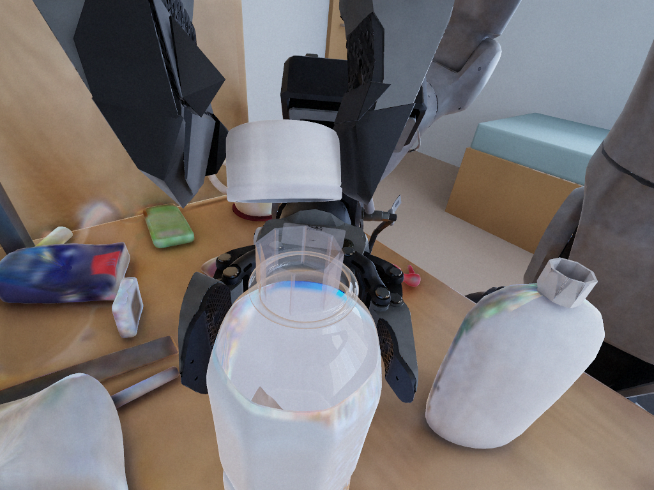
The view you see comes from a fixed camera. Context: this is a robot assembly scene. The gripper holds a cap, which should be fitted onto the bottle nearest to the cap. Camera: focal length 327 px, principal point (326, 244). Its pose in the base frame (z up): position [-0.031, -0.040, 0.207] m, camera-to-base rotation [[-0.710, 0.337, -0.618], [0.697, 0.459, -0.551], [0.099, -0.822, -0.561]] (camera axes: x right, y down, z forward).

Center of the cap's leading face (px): (285, 200)
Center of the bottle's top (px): (299, 248)
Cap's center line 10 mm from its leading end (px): (284, 162)
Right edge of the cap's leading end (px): (341, 199)
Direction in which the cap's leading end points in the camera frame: [0.02, 0.99, 0.10]
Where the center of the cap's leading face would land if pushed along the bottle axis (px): (284, 237)

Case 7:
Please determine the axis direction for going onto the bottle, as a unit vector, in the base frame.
[0.00, 0.00, -1.00]

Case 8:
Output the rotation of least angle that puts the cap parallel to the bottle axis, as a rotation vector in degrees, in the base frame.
[-25, 15, 0]

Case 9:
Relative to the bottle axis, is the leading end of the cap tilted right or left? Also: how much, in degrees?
4 degrees right

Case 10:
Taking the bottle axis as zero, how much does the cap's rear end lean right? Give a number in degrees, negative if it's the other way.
-4

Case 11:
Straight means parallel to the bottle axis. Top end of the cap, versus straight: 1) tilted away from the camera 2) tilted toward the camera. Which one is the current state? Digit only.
1

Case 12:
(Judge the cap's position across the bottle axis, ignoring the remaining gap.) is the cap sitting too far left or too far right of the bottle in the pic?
too far left

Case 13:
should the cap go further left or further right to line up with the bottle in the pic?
further right

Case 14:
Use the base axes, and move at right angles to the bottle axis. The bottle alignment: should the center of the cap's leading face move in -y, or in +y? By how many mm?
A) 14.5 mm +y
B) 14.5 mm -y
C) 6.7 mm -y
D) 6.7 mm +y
D

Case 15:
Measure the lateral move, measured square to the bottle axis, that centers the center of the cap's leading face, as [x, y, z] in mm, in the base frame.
[0.1, 6.7, 0.0]

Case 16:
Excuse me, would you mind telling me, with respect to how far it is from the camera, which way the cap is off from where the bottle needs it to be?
Too far from the camera

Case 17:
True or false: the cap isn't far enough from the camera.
False
